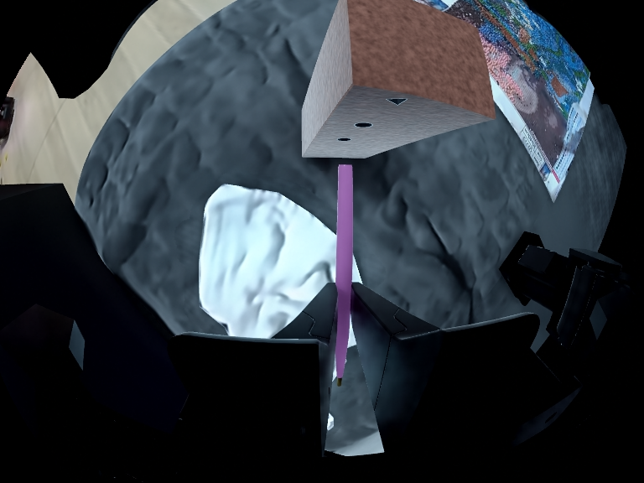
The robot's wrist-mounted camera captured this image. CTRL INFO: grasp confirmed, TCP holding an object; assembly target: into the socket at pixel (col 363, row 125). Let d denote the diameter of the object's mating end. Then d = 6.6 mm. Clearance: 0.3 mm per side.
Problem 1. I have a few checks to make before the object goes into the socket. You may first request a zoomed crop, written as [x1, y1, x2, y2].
[260, 70, 410, 220]
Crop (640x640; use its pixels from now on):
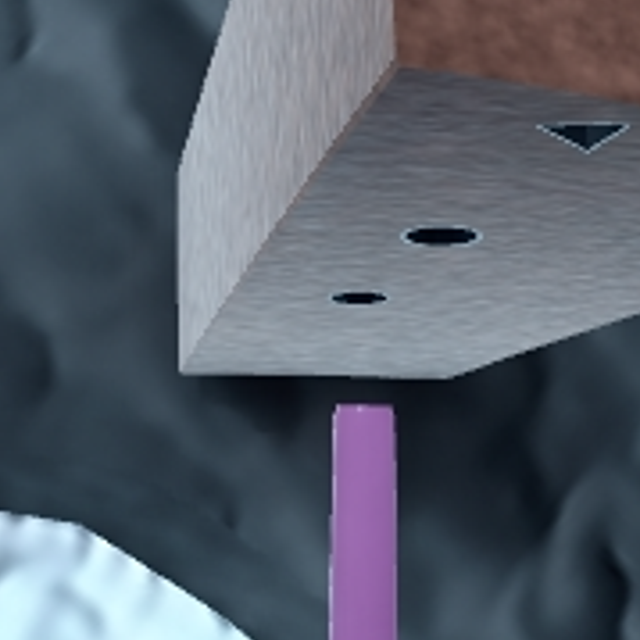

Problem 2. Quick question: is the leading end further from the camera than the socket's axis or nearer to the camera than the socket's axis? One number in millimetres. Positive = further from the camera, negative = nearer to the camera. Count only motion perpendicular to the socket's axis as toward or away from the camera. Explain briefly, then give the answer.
Leading end at (364, 405), socket at (441, 236)
Gap along the axis ≈ 18.1 mm
Pushed straight in, it lands at (360, 213)
Its miss has a component of 23.6 px nearer to the camera
Scale that way ≈ 2.86 px/mm
Offset = 23.6 / 2.86 = 8.3 mm
=> -8.3

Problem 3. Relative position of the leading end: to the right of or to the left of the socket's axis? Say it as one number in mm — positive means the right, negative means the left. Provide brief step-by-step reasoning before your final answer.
Leading end at (364, 405), socket at (441, 236)
Gap along the axis ≈ 18.1 mm
Pushed straight in, it lands at (360, 213)
Its miss has a component of 80.4 px to the left
Scale that way ≈ 10.6 px/mm
Offset = 80.4 / 10.6 = 7.6 mm
=> -7.6
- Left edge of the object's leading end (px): (333, 405)
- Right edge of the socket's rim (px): (478, 236)
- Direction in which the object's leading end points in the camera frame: [-0.01, -0.95, -0.31]
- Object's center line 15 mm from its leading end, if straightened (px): (365, 571)
